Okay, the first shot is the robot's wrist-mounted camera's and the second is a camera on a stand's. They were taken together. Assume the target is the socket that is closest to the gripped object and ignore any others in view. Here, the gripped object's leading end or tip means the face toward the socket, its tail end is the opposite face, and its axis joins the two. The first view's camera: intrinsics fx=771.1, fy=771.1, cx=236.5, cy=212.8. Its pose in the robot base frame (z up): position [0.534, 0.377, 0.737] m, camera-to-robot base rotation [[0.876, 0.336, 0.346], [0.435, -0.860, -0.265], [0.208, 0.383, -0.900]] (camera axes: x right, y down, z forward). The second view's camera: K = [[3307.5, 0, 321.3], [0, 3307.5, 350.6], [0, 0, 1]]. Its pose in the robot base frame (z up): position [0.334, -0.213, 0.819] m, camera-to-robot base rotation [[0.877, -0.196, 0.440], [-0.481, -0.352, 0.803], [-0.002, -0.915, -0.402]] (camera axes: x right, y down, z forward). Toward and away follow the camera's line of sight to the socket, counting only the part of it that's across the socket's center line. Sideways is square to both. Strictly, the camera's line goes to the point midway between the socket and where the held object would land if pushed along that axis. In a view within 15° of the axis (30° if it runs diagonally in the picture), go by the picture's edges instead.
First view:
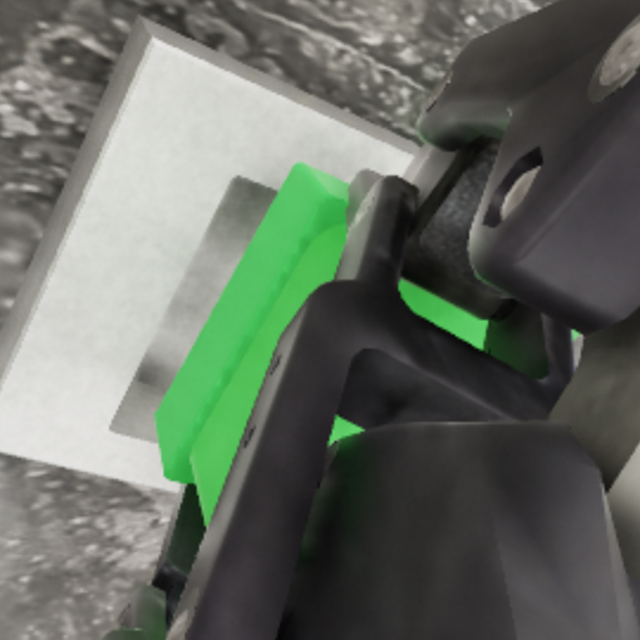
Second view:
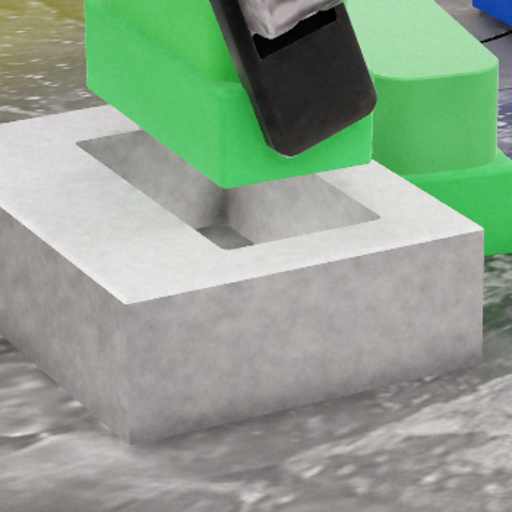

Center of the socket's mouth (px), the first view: (236, 331)
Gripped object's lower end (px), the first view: (285, 320)
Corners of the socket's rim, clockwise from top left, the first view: (234, 173), (370, 228), (237, 464), (106, 431)
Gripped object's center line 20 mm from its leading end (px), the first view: (314, 376)
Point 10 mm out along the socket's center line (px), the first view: (246, 356)
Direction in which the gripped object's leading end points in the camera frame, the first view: [-0.21, -0.39, 0.90]
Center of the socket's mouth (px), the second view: (223, 179)
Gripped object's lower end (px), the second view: (225, 123)
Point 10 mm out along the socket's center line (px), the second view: (222, 129)
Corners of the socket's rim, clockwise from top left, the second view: (72, 142), (222, 114), (384, 218), (224, 251)
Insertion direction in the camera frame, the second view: [0.00, 0.92, 0.40]
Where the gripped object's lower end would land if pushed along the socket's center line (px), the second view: (225, 159)
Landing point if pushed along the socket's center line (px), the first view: (276, 302)

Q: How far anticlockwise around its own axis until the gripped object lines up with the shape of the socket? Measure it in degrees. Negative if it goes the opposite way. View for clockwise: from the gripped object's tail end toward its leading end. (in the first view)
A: 2

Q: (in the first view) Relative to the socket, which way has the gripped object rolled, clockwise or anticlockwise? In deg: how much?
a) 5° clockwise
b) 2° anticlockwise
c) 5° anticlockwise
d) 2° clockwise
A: d

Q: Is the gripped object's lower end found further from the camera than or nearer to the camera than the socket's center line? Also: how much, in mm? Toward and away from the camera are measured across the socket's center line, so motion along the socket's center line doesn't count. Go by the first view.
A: 2.3 mm nearer

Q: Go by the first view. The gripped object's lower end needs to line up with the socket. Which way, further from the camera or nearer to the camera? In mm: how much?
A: 2.3 mm further

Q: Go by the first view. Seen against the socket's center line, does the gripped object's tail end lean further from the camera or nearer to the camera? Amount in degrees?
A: 1° further
